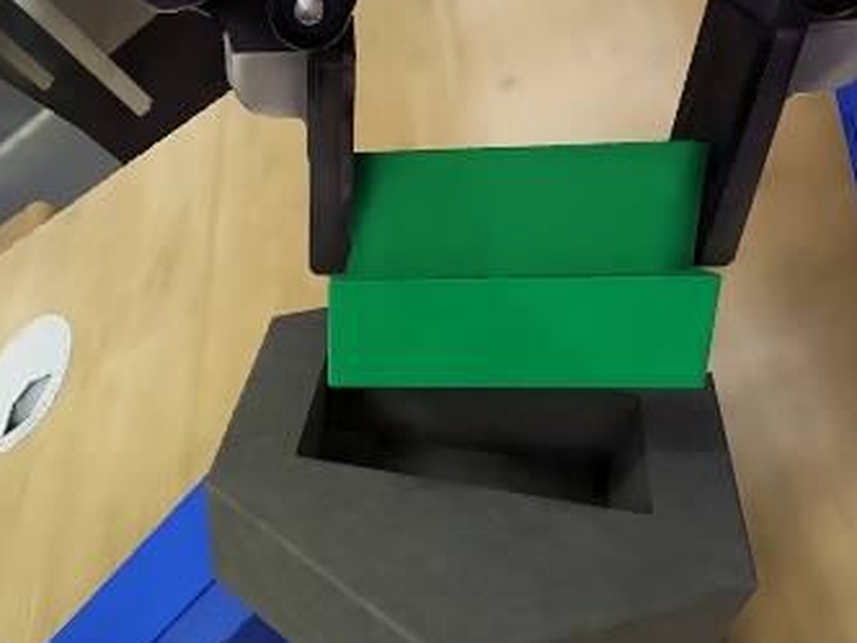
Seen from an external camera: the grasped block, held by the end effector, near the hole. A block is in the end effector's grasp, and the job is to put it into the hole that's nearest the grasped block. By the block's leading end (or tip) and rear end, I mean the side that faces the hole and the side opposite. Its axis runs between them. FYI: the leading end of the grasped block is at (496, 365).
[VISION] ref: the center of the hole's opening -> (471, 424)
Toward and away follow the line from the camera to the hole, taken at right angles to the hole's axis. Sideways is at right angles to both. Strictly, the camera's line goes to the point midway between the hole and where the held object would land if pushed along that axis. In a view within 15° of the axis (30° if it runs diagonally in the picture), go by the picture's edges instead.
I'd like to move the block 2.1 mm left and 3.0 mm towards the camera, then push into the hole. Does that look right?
Not yet. Swing the block's rear end 8 degrees right and 24 degrees towards the camera, pivoting on its leading end. Twist it 8 degrees clockwise, as seen from its rear end. Then make that move, and push it straight in.
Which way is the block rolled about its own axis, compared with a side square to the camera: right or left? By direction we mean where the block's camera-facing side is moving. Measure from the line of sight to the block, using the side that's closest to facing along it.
Right
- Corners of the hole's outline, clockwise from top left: (327, 351), (639, 394), (653, 516), (294, 456)
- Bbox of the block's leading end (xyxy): [327, 346, 706, 388]
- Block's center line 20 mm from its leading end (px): (504, 259)
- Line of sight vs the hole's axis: 48 degrees
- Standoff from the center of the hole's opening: 13.5 mm
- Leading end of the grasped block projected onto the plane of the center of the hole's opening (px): (484, 416)
